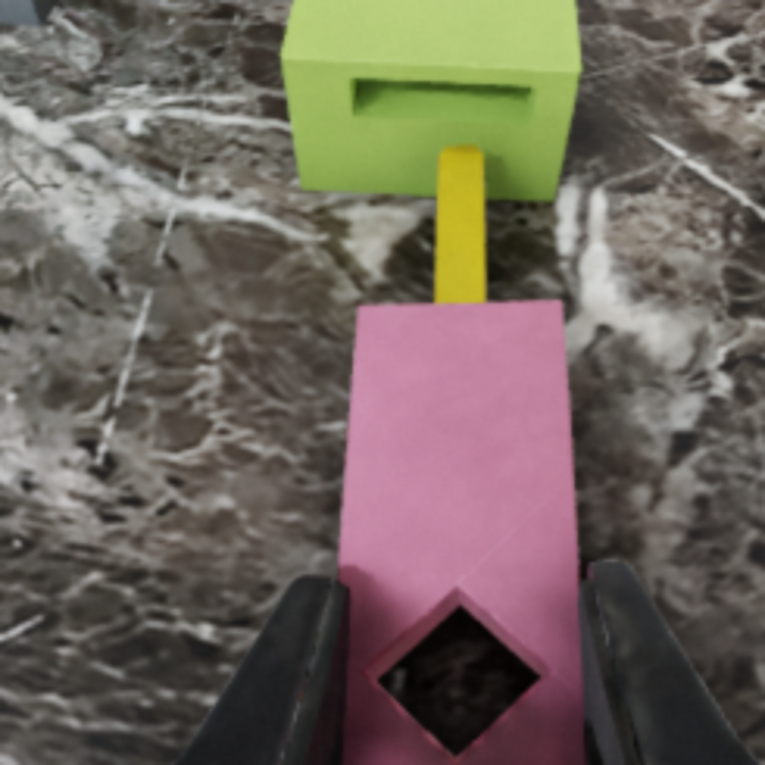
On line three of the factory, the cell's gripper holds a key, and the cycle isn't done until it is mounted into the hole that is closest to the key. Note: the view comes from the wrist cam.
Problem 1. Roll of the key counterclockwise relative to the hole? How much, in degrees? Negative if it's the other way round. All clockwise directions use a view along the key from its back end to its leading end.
5
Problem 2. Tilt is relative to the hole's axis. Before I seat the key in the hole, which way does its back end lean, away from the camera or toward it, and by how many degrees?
Toward the camera, by 3 degrees.
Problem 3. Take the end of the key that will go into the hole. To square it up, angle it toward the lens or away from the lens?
Toward the lens
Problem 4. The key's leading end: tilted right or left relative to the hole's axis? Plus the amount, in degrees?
1° left
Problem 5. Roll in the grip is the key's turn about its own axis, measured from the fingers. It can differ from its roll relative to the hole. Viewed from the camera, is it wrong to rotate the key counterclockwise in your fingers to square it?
Yes
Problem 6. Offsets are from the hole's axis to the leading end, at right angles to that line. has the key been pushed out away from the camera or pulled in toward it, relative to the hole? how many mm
pushed out away from the camera, 8.5 mm
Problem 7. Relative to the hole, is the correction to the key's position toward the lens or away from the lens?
Toward the lens
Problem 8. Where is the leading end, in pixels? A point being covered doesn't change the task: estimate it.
(461, 154)
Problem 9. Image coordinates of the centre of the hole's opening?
(442, 101)
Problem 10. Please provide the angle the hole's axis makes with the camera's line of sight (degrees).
47
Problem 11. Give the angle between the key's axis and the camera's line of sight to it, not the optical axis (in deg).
47
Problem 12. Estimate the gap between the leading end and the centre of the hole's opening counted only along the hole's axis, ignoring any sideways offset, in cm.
0.35
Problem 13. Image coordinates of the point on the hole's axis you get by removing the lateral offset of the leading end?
(441, 118)
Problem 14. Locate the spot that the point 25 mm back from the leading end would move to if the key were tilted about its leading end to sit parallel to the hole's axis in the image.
(457, 287)
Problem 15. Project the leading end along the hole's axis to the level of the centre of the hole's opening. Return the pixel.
(462, 137)
